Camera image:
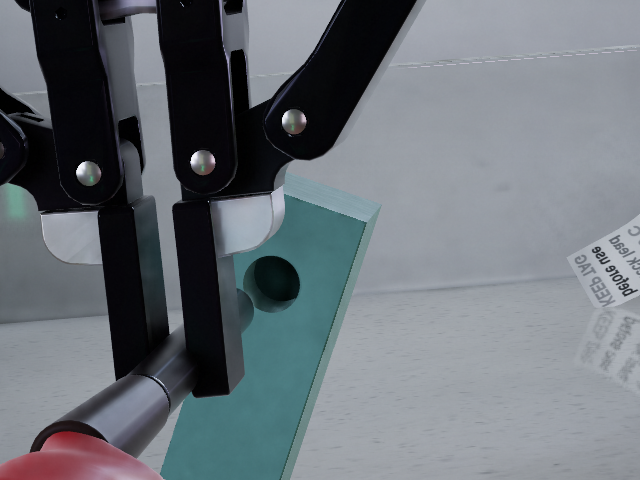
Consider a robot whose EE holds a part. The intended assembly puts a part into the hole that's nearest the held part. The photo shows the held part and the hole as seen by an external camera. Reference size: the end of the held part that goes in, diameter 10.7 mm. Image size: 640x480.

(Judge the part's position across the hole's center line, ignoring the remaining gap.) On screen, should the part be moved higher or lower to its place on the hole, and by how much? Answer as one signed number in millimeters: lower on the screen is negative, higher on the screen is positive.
+0.7 mm
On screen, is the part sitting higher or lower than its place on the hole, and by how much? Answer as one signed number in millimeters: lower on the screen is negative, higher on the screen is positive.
-0.7 mm
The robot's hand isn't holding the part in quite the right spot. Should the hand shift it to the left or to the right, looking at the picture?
It should shift it to the right.
